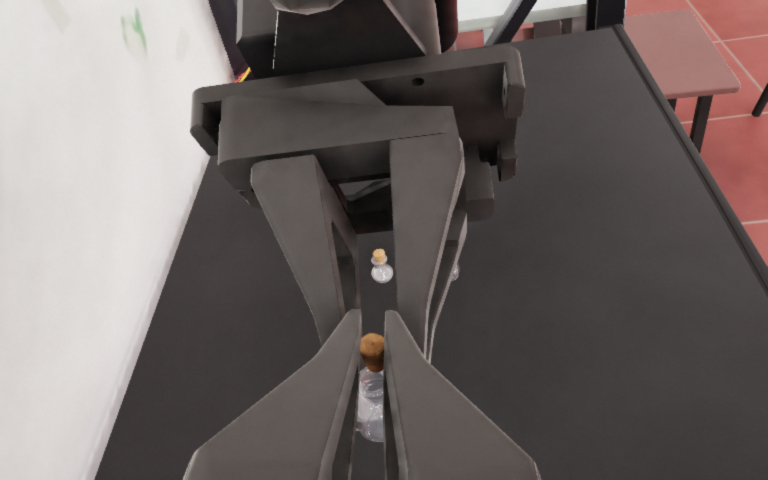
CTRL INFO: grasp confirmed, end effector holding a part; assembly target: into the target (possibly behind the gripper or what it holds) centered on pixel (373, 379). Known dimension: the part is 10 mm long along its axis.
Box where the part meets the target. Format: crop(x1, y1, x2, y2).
crop(330, 330, 430, 430)
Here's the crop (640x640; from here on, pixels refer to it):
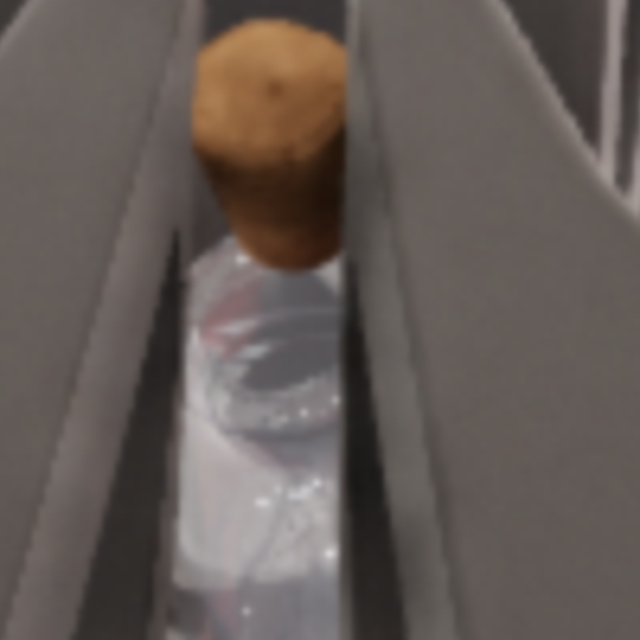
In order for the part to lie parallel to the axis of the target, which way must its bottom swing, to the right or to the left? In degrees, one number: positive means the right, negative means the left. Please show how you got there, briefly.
Bottom at (301, 230)
10 mm back along its center line: (262, 86)
If it were straight, that would be at (261, 88)
The difference has a component of 1.5 px to the right
At about 24.35 px/mm, that's 1.5 / 24.35 = 0.1 mm
Its tail end leans asin(0.1 / 10) = 1° that way, so its bottom points to the left
Final answer: 1
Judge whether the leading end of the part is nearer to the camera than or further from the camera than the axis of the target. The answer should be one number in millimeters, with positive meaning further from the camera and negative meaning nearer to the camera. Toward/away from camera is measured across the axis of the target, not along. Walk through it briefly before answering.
Bottom at (301, 230), target at (279, 315)
Gap along the axis ≈ 1.9 mm
Pushed straight in, it lands at (308, 256)
Its miss has a component of 48.7 px further from the camera
Scale that way ≈ 19.22 px/mm
Offset = 48.7 / 19.22 = 2.5 mm
Final answer: 2.5
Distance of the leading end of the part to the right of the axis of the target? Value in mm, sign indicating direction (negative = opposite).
1.9
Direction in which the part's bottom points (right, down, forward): [0.15, 0.73, 0.67]
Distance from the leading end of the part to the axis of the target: 3.2 mm
